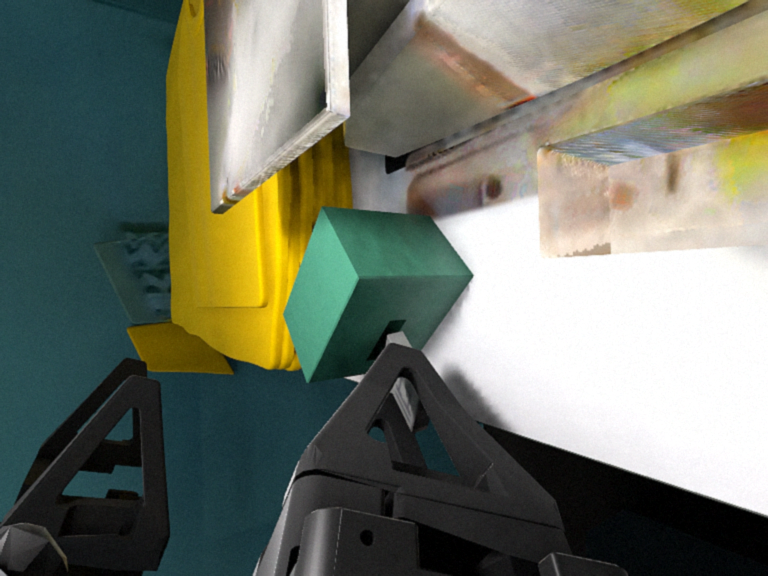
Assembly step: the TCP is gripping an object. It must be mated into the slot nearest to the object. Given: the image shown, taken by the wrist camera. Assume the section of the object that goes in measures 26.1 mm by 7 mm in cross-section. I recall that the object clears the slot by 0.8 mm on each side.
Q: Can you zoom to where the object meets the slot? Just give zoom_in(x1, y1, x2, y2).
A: zoom_in(300, 280, 470, 450)
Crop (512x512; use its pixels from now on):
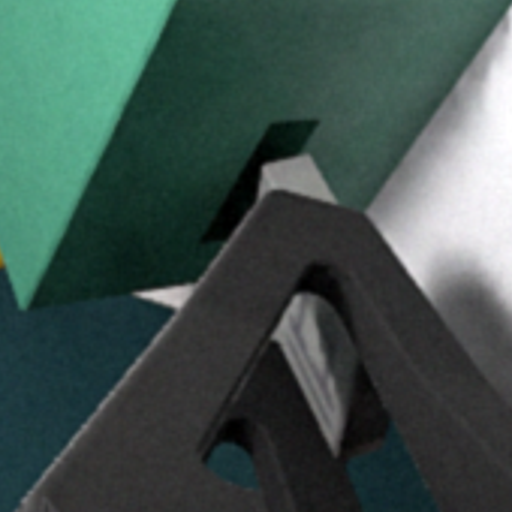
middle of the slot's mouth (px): (258, 183)
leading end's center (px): (275, 215)
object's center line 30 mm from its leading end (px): (362, 390)
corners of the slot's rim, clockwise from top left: (270, 122), (321, 118), (247, 237), (198, 243)
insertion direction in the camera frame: [-0.40, -0.71, 0.58]
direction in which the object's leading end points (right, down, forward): [-0.37, -0.66, 0.66]
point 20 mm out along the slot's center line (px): (316, 298)
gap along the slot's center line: 4 mm
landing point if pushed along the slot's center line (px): (263, 191)

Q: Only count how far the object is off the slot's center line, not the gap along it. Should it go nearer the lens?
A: Yes

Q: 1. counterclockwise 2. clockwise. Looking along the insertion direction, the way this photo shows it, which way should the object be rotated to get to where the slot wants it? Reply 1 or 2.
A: 2

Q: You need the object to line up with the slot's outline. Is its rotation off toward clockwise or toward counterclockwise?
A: It's off toward counterclockwise.

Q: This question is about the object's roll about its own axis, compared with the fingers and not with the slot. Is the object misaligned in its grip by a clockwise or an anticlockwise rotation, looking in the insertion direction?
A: Anticlockwise

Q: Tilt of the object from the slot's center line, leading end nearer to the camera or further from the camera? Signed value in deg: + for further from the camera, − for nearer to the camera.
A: 6

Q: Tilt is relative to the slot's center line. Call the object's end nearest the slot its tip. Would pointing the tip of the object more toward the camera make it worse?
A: No

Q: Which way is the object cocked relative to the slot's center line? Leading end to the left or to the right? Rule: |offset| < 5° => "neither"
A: neither
